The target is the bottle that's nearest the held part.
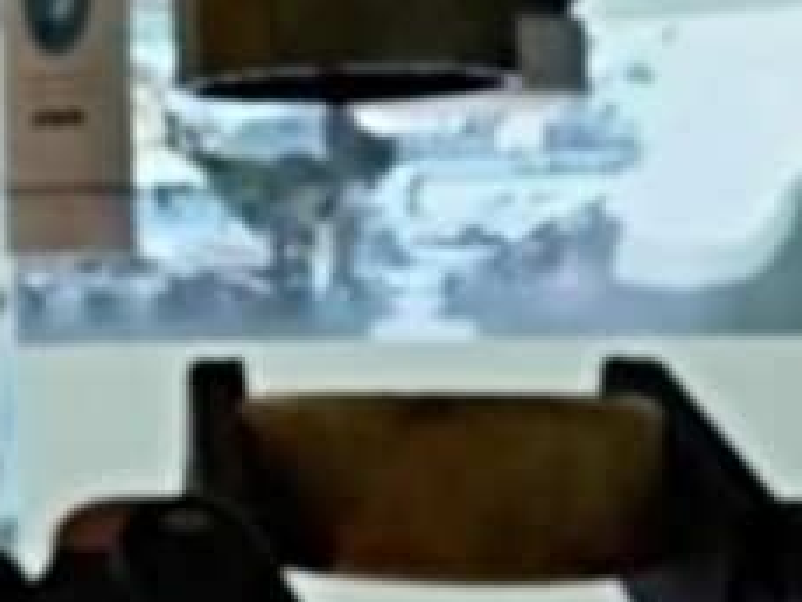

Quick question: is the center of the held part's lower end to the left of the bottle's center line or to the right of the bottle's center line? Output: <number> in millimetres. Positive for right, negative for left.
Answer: 8.3
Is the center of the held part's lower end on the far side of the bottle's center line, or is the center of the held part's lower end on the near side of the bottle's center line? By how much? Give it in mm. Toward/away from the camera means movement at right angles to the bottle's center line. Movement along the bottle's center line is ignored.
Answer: Hard to tell from this view: somewhere between 10.0 mm to the near side and 4.0 mm to the far side. A closer look or another angle would help.
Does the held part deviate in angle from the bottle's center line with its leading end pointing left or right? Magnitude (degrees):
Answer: Right, 1°
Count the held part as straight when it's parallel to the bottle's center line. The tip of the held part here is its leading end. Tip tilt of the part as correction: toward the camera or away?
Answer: As correction, the tip should be tilted 4° toward the camera.
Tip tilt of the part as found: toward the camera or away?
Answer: As found, the tip is tilted 4° away from the camera.
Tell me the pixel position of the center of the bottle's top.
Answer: [345, 90]
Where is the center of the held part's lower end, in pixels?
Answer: [440, 393]
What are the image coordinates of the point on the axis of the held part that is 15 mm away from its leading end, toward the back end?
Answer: [444, 544]
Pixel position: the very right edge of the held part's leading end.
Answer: [658, 396]
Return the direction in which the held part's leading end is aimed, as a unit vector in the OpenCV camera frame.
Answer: [0.01, -0.99, 0.15]
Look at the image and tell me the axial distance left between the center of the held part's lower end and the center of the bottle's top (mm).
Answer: 31.4 mm
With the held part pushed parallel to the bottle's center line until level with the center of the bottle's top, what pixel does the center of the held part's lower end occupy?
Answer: [426, 86]
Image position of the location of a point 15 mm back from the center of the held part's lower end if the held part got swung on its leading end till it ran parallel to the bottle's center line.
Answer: [446, 543]
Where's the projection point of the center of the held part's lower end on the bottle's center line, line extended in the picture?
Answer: [357, 393]
